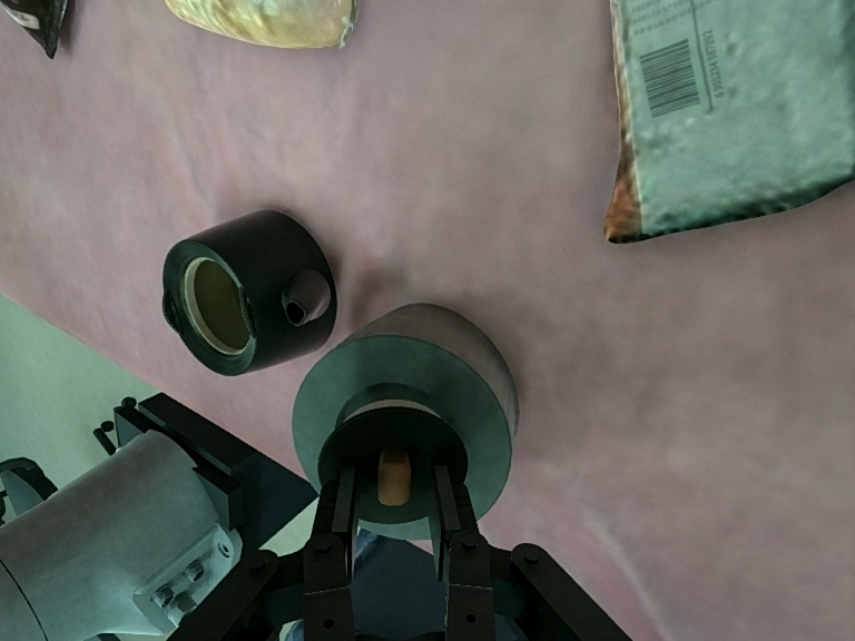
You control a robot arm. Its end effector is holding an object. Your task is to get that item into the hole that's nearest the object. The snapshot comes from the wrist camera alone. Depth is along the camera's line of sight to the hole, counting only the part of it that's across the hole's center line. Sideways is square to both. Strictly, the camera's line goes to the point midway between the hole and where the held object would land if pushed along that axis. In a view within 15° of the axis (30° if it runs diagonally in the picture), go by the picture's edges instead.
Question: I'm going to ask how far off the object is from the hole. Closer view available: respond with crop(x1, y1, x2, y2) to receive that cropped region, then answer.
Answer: crop(270, 250, 510, 490)
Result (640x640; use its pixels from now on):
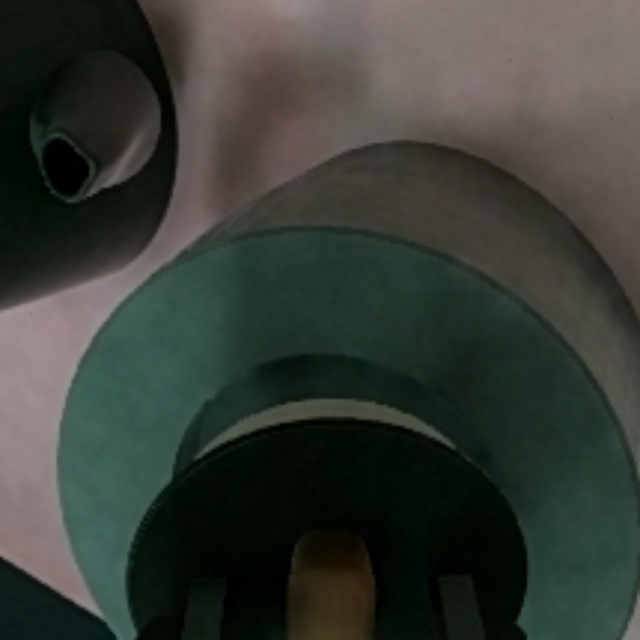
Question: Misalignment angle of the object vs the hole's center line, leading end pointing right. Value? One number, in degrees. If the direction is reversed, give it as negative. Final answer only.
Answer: -19
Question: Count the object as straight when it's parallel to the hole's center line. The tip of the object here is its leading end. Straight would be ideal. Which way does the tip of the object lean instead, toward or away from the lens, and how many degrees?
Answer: Toward the lens, 2°
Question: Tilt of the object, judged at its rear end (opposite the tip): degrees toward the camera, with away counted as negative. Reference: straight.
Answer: -2°
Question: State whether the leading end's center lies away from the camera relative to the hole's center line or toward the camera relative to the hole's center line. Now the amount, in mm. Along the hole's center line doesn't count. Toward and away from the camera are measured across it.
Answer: 9 mm toward
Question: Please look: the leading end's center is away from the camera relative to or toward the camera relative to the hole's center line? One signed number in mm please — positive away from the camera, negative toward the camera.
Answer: -9
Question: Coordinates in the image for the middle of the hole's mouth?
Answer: (337, 517)
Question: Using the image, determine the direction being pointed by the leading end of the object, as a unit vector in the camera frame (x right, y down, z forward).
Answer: [-0.08, -0.43, 0.90]
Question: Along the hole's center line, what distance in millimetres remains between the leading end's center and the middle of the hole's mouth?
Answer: 17 mm
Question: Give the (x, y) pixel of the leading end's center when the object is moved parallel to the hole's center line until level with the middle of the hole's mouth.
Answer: (355, 476)
